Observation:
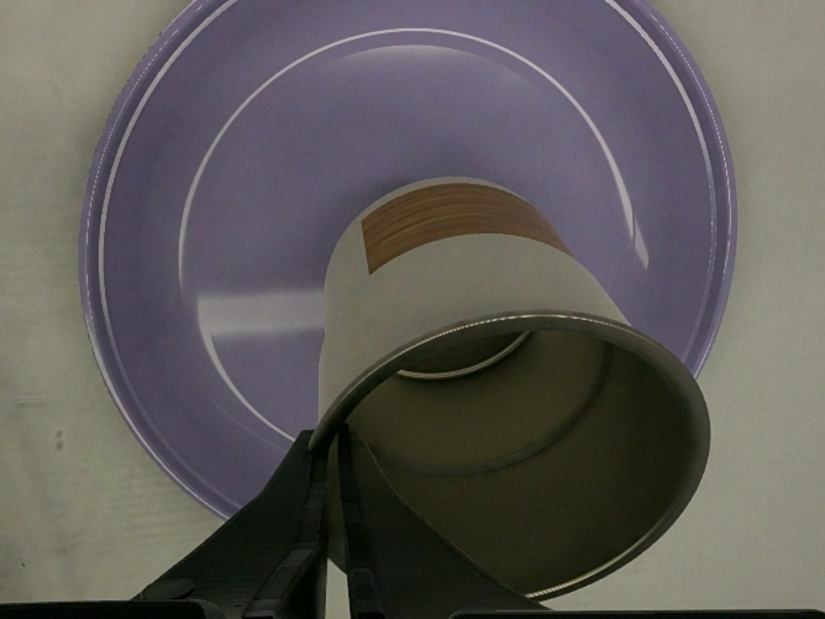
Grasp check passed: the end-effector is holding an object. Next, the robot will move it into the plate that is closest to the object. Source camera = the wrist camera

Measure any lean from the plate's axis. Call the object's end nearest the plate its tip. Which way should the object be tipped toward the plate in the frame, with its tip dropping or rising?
dropping
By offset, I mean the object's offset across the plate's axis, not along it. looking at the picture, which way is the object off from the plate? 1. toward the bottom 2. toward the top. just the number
2
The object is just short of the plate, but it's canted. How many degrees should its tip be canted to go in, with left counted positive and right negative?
+3°
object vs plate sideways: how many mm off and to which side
3 mm, right
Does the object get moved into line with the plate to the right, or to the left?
left
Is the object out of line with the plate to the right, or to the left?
right
